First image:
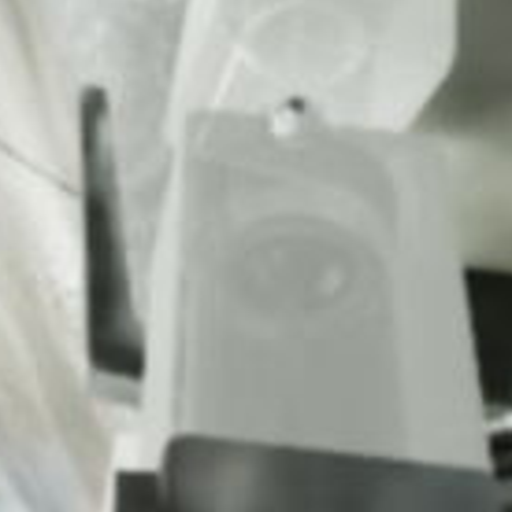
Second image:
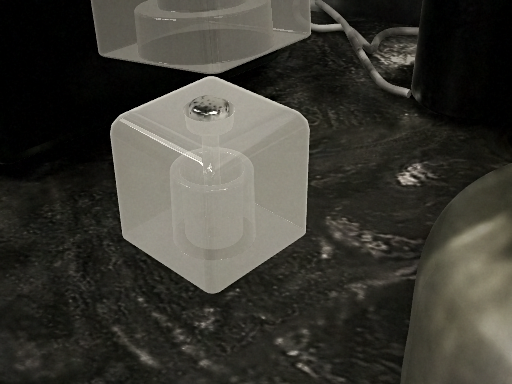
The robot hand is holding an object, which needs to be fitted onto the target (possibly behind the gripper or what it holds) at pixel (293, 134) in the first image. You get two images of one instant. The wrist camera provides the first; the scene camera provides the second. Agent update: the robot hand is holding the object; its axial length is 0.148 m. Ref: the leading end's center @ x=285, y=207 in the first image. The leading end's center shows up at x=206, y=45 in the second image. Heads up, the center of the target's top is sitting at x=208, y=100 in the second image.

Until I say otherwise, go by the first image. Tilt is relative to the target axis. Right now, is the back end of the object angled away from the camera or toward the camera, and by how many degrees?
Toward the camera, 7 degrees
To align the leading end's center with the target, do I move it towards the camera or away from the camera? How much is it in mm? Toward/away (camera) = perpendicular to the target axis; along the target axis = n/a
0 mm
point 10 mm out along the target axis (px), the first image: x=289, y=174
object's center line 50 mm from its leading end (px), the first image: x=292, y=426
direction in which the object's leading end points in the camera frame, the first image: [0.09, -0.81, 0.58]
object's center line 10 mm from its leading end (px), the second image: x=203, y=12
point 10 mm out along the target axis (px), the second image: x=207, y=71
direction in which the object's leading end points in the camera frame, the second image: [0.06, 0.91, 0.42]
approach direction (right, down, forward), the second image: [0.00, 0.83, 0.55]
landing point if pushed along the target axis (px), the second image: x=208, y=100
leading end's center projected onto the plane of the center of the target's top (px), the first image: x=294, y=134
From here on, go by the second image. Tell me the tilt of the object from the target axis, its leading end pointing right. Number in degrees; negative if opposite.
3
